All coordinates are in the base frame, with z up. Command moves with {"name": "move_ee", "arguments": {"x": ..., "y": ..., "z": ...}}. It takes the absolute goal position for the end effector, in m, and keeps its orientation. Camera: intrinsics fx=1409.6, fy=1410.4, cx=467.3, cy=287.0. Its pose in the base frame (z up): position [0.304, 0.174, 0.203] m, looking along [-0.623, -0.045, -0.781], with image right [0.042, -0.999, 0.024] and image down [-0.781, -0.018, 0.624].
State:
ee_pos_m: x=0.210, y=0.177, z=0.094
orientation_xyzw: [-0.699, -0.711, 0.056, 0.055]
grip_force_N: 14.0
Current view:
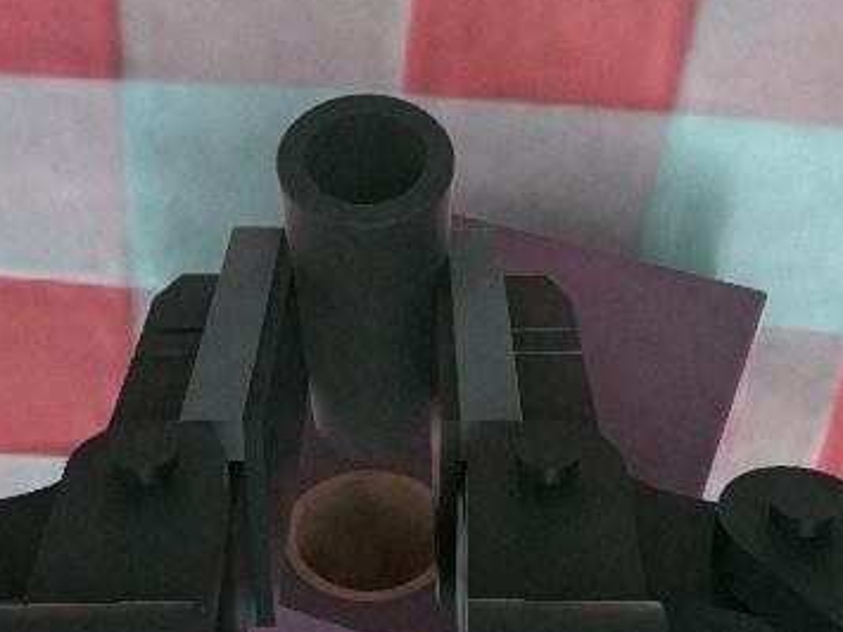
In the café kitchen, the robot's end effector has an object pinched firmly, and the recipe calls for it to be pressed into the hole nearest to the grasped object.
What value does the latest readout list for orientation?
[-0.699, -0.711, 0.056, 0.055]
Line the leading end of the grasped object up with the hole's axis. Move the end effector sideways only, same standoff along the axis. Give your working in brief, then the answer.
Now at x=0.210, y=0.177, z=0.094
Move by x=0.000, y=0.000, z=0.006
x: 0.210 + 0.000 = 0.210
y: 0.177 + 0.000 = 0.177
z: 0.094 + 0.006 = 0.100
Answer: {"name": "move_ee", "arguments": {"x": 0.210, "y": 0.177, "z": 0.100}}
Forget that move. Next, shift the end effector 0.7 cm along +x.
{"name": "move_ee", "arguments": {"x": 0.217, "y": 0.177, "z": 0.094}}
